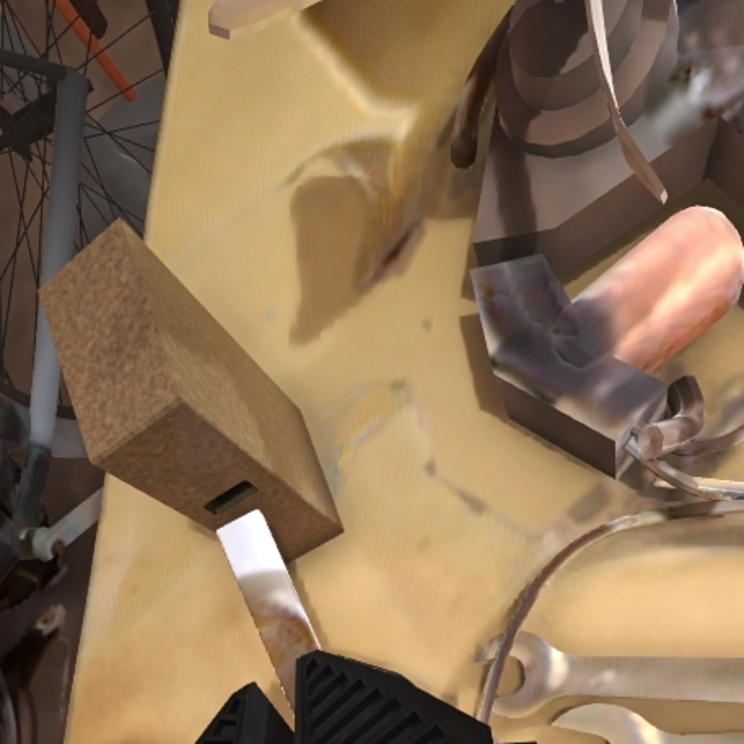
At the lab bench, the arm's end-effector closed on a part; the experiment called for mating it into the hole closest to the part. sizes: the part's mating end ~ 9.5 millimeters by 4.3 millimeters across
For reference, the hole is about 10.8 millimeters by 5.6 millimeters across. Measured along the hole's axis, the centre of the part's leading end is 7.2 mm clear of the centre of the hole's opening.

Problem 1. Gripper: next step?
Swing the part's back end 4.3 deg left, pivoting on its leading end. Turn it 12.5 deg counterclockwise, as seen from its back end. Move the part 2.4 mm away from the camera. Then push it straight in.
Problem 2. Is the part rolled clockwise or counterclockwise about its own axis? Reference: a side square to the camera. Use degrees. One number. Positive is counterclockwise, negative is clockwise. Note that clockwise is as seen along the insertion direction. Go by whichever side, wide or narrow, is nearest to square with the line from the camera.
8.4
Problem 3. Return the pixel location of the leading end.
x=239, y=524
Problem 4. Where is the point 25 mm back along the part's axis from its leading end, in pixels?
x=289, y=638
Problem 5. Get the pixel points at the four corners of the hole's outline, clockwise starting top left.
x=201, y=506, x=245, y=479, x=260, y=489, x=217, y=516
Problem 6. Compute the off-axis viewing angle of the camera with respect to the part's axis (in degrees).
61.5 deg
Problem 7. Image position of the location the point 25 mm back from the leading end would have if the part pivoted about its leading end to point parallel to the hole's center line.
x=279, y=641
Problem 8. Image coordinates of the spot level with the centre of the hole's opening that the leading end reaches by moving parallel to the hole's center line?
x=228, y=491
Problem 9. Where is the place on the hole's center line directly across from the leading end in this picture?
x=241, y=530
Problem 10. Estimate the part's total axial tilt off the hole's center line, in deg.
4.4 deg
